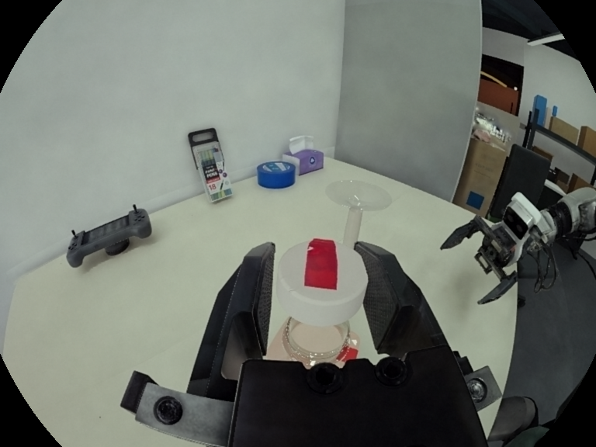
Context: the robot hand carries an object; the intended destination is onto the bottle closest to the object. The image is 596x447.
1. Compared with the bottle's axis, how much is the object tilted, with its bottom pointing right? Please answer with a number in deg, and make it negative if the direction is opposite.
0

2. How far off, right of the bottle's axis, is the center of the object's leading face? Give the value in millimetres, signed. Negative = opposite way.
-2.2

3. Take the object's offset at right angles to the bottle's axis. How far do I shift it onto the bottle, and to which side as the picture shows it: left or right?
2.2 mm to the right

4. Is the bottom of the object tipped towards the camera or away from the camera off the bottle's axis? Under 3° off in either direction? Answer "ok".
ok

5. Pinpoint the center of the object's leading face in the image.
(320, 288)

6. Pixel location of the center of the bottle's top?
(318, 326)

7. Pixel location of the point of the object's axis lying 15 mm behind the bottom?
(324, 265)

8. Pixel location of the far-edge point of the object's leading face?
(325, 259)

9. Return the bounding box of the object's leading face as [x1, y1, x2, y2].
[276, 259, 363, 326]

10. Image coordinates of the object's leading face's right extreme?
(364, 294)

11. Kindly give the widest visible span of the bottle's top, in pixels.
64 px

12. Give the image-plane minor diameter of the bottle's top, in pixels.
53 px

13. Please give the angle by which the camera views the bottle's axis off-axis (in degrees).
31°

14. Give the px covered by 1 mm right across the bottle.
1.8

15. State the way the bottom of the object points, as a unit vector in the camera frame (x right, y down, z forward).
[-0.02, 0.83, 0.56]

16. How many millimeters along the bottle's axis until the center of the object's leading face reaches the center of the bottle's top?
30.1 mm

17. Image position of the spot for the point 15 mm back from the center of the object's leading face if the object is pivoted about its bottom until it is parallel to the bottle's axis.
(324, 265)

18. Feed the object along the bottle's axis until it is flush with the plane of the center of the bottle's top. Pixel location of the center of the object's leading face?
(315, 323)

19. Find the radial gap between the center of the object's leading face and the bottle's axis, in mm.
2.7 mm
